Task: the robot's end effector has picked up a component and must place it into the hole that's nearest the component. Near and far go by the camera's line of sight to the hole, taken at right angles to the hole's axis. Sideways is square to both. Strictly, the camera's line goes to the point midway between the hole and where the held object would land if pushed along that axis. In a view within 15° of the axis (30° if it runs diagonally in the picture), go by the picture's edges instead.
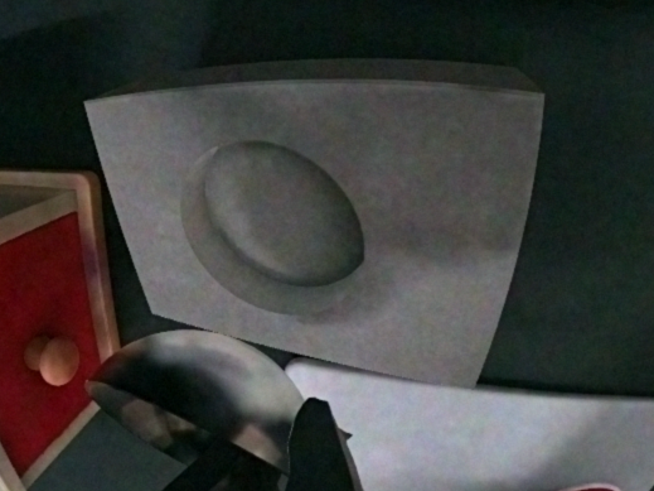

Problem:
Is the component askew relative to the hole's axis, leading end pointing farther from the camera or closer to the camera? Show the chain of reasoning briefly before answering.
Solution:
Leading end at (236,364)
20 mm back along its center line: (196,441)
If it were straight, that would be at (189,433)
The difference has a component of 4.3 px farther from the camera
At about 1.63 px/mm, that's 4.3 / 1.63 = 2.6 mm
Its back end leans asin(2.6 / 20) = 7° that way, so its leading end points closer to the camera
Final answer: closer

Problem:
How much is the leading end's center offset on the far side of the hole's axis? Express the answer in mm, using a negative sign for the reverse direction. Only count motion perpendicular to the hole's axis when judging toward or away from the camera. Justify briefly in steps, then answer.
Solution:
Leading end at (236,364), hole at (264,237)
Gap along the axis ≈ 29.5 mm
Pushed straight in, it lands at (286,287)
Its miss has a component of 27.5 px farther from the camera
Scale that way ≈ 2.73 px/mm
Offset = 27.5 / 2.73 = 10.1 mm
Final answer: 10.1

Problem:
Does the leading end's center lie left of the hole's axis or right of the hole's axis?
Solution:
right

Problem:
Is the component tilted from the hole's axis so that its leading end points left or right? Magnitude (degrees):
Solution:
6 degrees left

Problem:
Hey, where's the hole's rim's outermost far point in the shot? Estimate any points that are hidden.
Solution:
(229,292)

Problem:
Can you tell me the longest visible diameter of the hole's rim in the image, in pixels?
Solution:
202

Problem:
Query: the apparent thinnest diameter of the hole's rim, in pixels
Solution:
154

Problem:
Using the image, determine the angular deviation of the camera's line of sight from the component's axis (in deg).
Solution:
67

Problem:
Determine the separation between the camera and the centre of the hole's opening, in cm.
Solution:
10.3 cm

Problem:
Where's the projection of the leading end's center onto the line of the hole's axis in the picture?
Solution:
(204,310)
